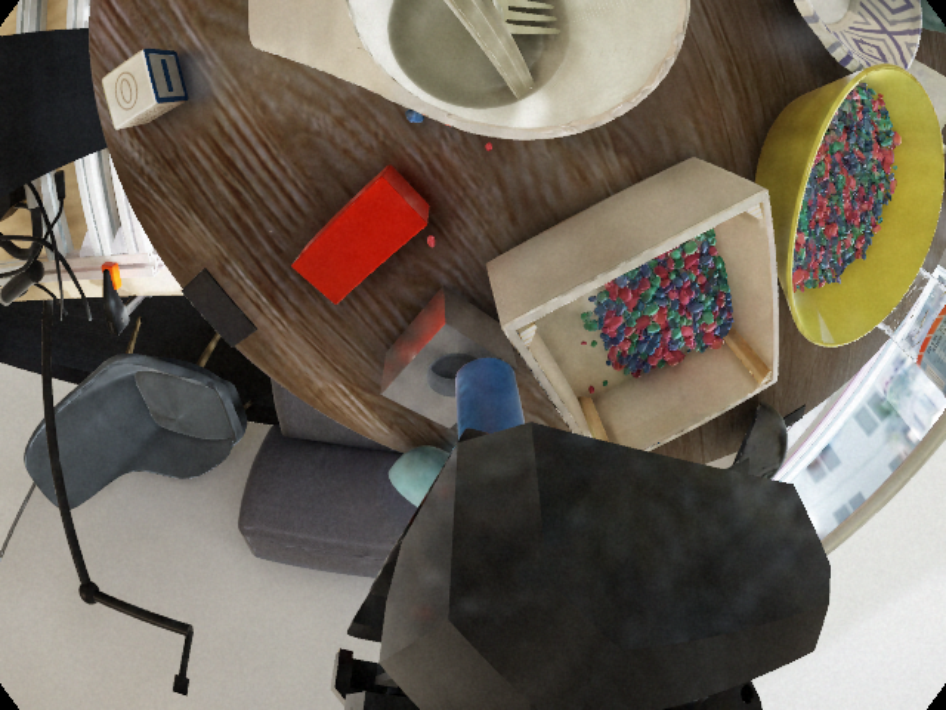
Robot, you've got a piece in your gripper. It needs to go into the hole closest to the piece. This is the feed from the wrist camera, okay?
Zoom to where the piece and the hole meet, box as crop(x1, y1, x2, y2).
crop(370, 260, 590, 480)
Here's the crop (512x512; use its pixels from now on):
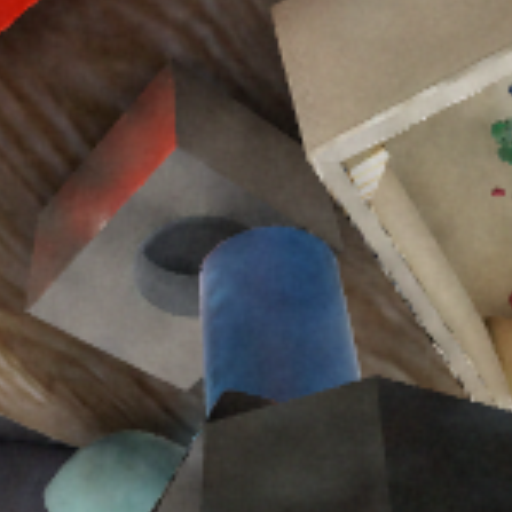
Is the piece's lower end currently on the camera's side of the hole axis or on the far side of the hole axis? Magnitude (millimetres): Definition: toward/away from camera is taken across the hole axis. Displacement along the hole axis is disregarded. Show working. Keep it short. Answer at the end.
Leading end at (268, 276), hole at (200, 269)
Gap along the axis ≈ 9.9 mm
Pushed straight in, it lands at (264, 246)
Its miss has a component of 15.4 px towards the camera
Scale that way ≈ 3.43 px/mm
Offset = 15.4 / 3.43 = 4.5 mm
So: Camera's side, 4.5 mm
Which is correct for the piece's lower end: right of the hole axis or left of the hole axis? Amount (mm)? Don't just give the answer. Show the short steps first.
Leading end at (268, 276), hole at (200, 269)
Gap along the axis ≈ 9.9 mm
Pushed straight in, it lands at (264, 246)
Its miss has a component of 65.5 px right
Scale that way ≈ 4.53 px/mm
Offset = 65.5 / 4.53 = 14.5 mm
So: Right, 14.5 mm
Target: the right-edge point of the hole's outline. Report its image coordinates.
(268, 261)
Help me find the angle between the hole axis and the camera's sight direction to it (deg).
41 degrees
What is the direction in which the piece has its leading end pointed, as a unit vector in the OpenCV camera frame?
[-0.07, -0.66, 0.75]
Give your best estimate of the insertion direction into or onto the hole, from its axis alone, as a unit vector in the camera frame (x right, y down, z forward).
[-0.08, -0.62, 0.78]
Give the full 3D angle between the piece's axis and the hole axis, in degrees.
3 degrees
